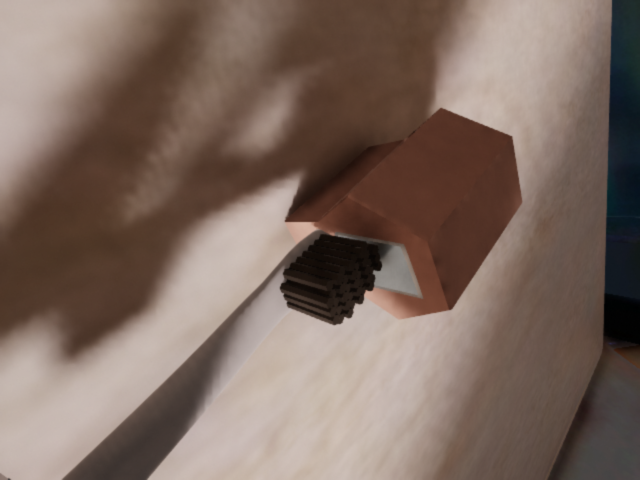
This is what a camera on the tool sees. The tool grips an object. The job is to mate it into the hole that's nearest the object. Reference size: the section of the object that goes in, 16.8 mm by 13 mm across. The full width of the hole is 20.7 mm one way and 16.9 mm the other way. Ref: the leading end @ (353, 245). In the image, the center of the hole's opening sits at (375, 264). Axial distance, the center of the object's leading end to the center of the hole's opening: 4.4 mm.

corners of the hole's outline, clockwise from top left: (335, 234), (399, 244), (419, 297), (356, 280)
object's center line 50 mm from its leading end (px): (191, 421)
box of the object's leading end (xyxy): [324, 228, 385, 262]
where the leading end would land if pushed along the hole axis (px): (363, 234)
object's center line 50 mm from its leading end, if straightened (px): (188, 420)

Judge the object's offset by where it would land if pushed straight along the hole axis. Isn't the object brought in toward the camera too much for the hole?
Yes

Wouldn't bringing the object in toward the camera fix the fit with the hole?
No

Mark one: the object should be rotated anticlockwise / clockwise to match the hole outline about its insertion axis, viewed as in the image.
anticlockwise

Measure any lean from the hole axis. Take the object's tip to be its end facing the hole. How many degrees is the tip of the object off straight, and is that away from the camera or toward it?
6°, away from the camera

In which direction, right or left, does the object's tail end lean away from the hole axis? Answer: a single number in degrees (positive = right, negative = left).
1
